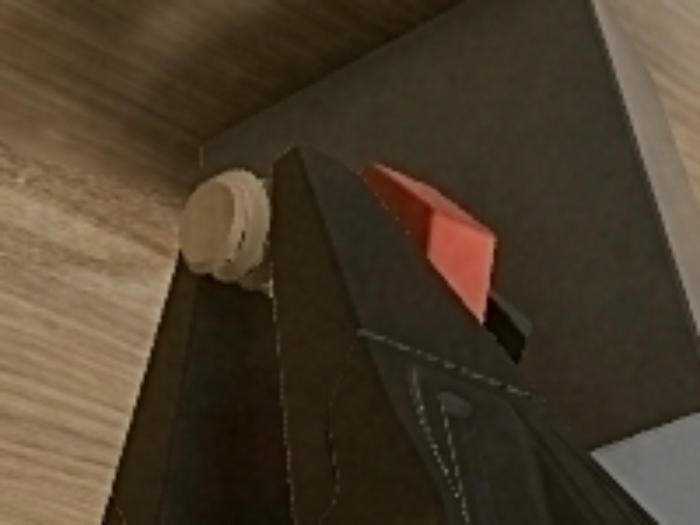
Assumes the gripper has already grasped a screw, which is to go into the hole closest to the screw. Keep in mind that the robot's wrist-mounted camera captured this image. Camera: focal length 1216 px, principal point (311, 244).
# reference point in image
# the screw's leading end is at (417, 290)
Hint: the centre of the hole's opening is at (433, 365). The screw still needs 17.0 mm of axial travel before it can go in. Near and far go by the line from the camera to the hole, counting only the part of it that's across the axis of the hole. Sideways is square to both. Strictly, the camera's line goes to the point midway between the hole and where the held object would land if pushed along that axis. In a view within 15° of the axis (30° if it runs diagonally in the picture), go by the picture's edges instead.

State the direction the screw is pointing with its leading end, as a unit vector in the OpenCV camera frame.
[0.71, 0.25, 0.66]
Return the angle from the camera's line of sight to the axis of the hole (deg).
45
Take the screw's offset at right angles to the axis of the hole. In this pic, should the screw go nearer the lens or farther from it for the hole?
Farther
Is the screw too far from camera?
No
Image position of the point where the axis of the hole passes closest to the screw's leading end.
(370, 299)
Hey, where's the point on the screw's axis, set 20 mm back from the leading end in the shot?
(306, 251)
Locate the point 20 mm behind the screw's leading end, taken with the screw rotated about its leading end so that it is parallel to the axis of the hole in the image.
(332, 197)
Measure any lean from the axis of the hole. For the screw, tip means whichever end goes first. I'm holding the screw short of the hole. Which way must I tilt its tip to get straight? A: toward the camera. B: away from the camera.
A
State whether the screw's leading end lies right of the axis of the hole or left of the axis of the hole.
Right
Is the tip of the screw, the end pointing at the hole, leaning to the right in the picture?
Yes
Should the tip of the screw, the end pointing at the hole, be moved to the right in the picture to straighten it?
No
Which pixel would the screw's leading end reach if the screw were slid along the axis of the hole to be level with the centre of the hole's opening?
(479, 358)
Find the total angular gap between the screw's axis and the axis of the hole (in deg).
21
